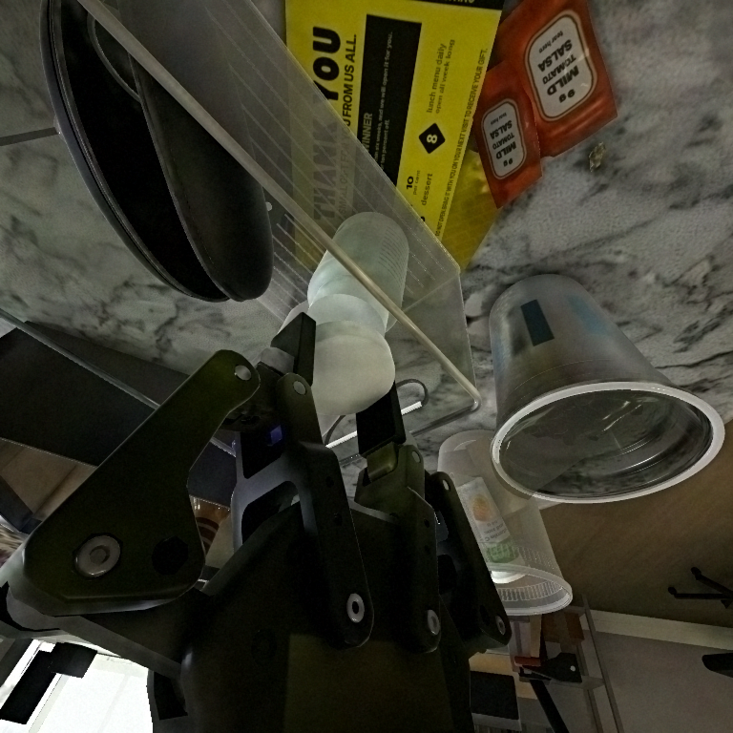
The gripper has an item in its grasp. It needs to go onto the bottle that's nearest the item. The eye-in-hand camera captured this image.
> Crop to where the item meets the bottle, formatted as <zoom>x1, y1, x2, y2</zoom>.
<zoom>250, 240, 450, 440</zoom>
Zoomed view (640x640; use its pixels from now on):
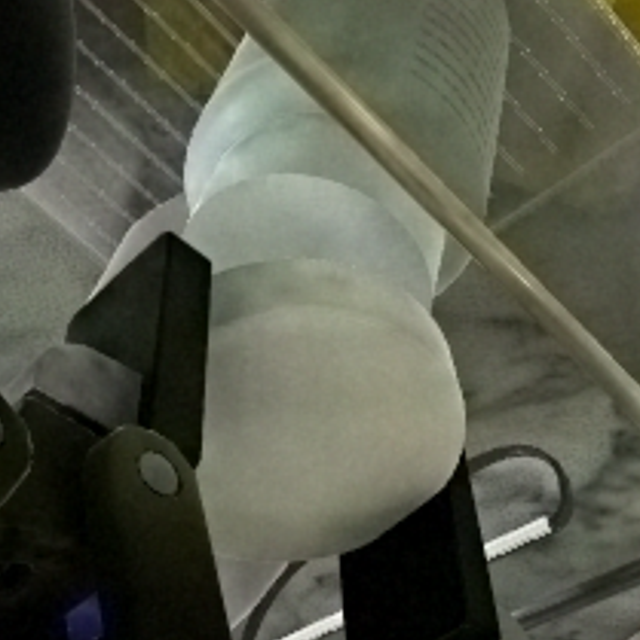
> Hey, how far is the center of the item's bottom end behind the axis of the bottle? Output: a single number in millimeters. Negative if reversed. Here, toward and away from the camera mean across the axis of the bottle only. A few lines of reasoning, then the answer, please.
Leading end at (287, 396), bottle at (303, 288)
Gap along the axis ≈ 25.9 mm
Pushed straight on, it lands at (319, 287)
Its miss has a component of 5.9 px toward the viewer
Scale that way ≈ 5.06 px/mm
Offset = 5.9 / 5.06 = 1.2 mm
Final answer: -1.2
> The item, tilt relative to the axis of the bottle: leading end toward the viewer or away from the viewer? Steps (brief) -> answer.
Leading end at (287, 396)
10 mm back along its center line: (292, 445)
If it were straight, that would be at (272, 446)
The difference has a component of 4.1 px toward the viewer
At about 5.24 px/mm, that's 4.1 / 5.24 = 0.8 mm
Its back end leans asin(0.8 / 10) = 5° that way, so its leading end points away from the viewer
Final answer: away
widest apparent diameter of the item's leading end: 338 px
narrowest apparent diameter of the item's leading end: 251 px
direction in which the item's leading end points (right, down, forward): [-0.13, -0.66, 0.74]
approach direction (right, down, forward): [0.14, -0.67, 0.73]
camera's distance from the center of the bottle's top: 17.5 cm
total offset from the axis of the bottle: 2.7 mm
